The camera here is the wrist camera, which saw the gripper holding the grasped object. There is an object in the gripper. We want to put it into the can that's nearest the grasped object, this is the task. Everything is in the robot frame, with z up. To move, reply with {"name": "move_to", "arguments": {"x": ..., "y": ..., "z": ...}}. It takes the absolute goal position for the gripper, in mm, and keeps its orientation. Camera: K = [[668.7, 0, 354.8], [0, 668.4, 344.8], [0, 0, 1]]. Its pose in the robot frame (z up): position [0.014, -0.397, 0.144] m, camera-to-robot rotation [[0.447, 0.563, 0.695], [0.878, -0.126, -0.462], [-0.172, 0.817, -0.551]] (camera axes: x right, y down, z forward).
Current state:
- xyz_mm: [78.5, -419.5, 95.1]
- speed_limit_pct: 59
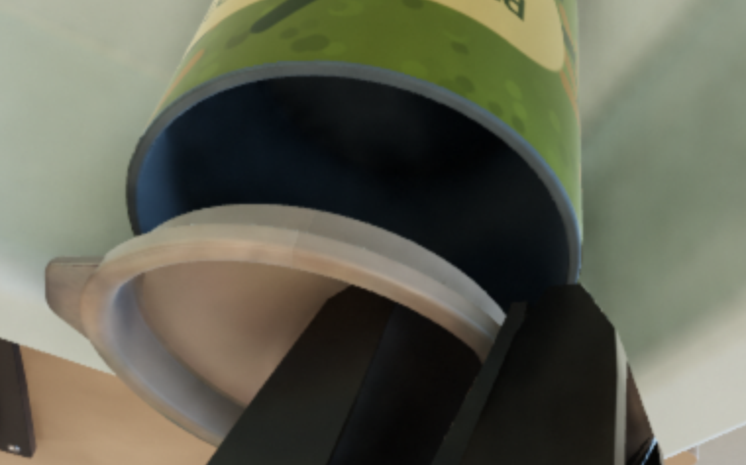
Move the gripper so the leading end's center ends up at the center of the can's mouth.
{"name": "move_to", "arguments": {"x": 70.4, "y": -412.9, "z": 88.1}}

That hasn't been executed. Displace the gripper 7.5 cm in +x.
{"name": "move_to", "arguments": {"x": 153.5, "y": -419.5, "z": 95.1}}
